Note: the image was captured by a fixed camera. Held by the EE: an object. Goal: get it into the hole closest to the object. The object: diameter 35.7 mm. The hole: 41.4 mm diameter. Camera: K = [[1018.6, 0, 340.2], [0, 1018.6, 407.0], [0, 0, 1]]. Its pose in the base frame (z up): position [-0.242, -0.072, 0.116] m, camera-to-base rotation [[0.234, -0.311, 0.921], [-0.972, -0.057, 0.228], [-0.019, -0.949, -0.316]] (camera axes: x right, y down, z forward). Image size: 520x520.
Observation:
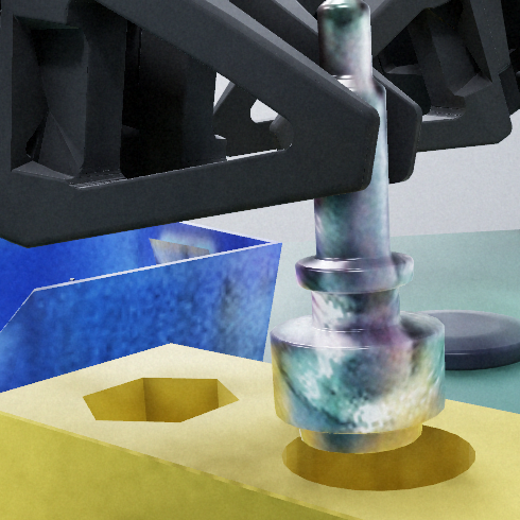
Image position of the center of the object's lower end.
(361, 433)
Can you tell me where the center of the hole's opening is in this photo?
(378, 453)
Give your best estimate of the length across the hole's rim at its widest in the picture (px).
194
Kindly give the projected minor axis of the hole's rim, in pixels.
70
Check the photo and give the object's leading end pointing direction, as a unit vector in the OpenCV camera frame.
[0.05, 0.95, 0.29]
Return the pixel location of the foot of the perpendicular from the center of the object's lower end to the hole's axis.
(378, 431)
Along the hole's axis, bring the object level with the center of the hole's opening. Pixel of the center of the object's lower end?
(361, 455)
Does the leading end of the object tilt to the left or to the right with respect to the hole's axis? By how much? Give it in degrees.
2° right
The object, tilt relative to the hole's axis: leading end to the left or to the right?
Right
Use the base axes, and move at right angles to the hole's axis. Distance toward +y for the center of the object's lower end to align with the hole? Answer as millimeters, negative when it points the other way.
-3.2
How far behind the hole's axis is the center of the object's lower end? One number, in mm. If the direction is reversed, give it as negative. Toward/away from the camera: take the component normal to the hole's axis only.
-1.7
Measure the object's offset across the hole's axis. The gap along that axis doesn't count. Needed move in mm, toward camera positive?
-1.7 mm
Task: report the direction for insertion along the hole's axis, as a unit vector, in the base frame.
[0.00, 0.00, -1.00]
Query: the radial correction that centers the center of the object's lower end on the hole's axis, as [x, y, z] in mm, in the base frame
[2.4, -3.2, 0.0]
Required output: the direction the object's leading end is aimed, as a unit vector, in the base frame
[-0.01, -0.03, -1.00]
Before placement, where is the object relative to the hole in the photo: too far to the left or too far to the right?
It's too far to the left.
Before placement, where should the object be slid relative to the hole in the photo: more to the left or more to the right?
It should be slid more to the right.
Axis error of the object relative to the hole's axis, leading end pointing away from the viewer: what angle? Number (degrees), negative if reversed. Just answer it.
-1
